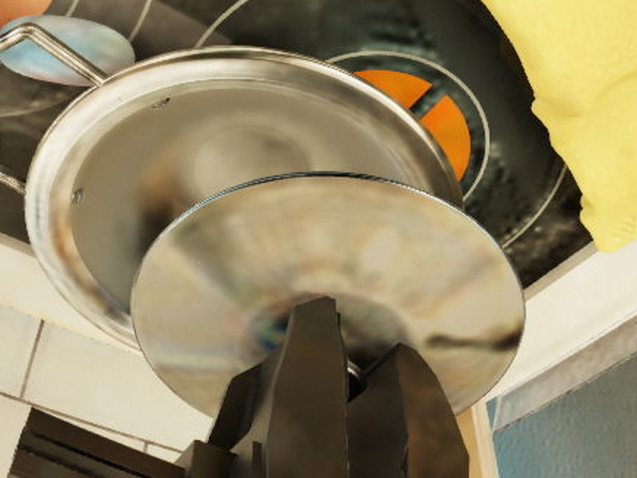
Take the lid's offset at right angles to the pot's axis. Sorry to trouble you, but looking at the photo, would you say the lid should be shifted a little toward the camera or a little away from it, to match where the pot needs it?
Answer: toward
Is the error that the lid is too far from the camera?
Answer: Yes
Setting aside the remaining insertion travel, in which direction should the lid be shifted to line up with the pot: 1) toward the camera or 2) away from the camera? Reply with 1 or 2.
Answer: 1
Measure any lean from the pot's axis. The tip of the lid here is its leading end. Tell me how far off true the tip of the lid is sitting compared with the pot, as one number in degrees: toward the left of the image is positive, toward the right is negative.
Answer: -3°
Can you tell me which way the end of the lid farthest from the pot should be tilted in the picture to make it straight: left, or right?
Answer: Right
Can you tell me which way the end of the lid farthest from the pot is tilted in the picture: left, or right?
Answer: Left
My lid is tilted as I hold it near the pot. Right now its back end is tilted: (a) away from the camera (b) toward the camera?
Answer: b
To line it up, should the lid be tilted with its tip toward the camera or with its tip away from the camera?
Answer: Tilt it 5° with its tip toward the camera.
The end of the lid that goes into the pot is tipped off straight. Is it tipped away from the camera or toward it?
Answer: away
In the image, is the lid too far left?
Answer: No
